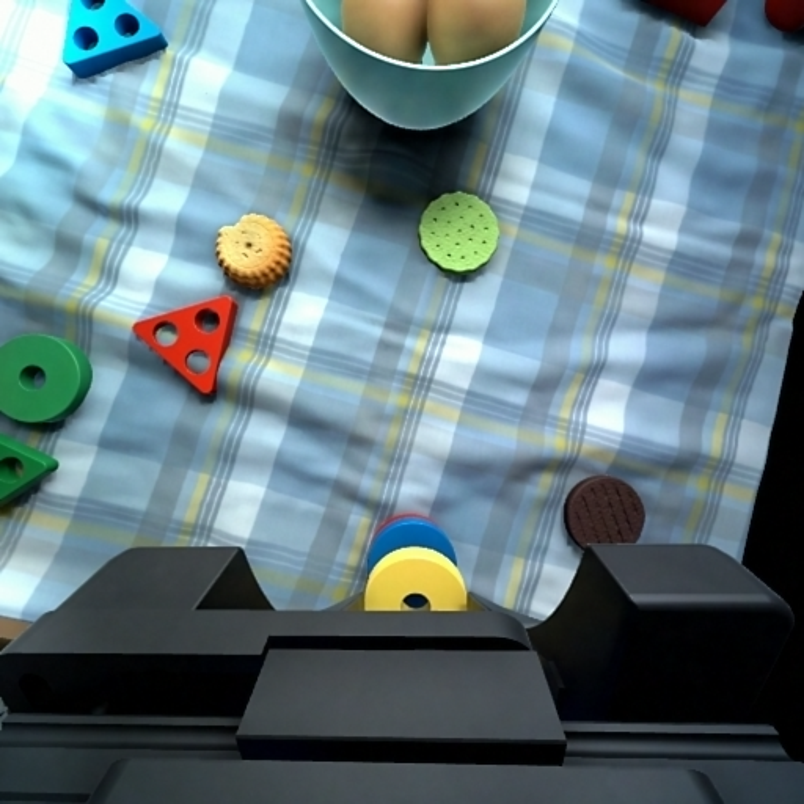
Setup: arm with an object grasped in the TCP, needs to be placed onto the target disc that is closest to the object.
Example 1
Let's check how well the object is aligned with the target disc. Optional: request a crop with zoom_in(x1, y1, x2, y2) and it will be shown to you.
zoom_in(290, 480, 500, 690)
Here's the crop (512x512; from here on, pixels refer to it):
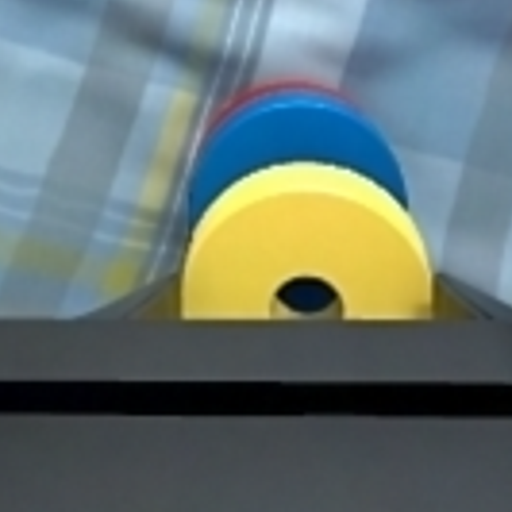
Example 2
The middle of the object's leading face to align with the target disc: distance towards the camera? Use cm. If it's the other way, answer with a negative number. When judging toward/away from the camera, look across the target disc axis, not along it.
0.44
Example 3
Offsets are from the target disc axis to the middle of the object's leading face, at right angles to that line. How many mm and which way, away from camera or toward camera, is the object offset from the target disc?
4.4 mm away from the camera.
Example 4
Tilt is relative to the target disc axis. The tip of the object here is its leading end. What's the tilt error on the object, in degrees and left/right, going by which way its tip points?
6° right
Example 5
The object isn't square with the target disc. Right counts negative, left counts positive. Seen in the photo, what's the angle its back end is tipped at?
6°
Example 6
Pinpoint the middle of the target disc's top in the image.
(299, 214)
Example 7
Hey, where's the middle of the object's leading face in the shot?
(306, 280)
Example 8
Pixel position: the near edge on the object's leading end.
(286, 163)
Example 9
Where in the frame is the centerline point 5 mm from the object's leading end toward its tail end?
(306, 298)
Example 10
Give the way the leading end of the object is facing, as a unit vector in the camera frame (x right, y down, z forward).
[0.03, -0.08, 1.00]
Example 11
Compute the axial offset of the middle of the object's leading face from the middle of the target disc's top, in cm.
1.62 cm
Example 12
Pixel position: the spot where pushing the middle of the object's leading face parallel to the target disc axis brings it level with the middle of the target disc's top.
(299, 235)
